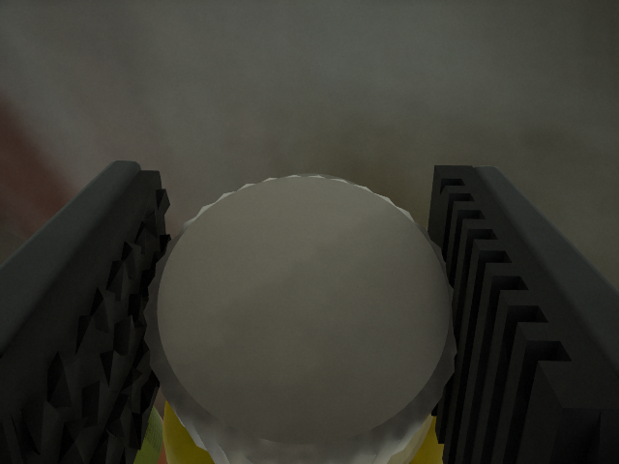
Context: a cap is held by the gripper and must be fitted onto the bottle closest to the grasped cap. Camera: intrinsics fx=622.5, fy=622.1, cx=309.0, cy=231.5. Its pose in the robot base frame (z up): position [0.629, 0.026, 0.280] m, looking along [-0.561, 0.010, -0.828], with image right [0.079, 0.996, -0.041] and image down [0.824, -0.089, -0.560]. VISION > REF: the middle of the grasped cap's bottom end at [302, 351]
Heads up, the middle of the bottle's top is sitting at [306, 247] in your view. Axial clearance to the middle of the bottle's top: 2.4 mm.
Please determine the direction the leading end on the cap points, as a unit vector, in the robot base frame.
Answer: [-0.06, -0.06, -1.00]

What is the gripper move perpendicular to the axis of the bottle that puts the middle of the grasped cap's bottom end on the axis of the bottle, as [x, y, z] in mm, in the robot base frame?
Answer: [-15.5, 1.6, 0.0]

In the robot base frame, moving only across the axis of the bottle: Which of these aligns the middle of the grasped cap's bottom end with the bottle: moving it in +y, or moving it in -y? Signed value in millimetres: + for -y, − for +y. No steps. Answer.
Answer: -1.6

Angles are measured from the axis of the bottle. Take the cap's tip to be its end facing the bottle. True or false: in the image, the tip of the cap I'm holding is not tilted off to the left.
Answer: False

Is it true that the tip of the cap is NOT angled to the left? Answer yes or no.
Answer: no

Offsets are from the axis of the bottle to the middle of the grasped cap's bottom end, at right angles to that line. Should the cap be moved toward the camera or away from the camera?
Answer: away from the camera

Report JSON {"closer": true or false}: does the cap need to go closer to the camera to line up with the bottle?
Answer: {"closer": false}

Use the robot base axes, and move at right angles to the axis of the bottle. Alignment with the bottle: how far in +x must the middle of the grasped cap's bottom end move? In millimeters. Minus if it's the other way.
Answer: -15.5

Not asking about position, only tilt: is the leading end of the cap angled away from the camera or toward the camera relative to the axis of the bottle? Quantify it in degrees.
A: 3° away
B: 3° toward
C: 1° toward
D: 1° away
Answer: A

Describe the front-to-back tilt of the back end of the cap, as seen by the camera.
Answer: Leaning toward the camera
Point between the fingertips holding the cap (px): [304, 261]
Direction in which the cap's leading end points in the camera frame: [-0.02, 0.51, 0.86]
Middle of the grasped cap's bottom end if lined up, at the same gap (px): [305, 238]
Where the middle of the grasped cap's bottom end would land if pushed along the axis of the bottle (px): [303, 359]
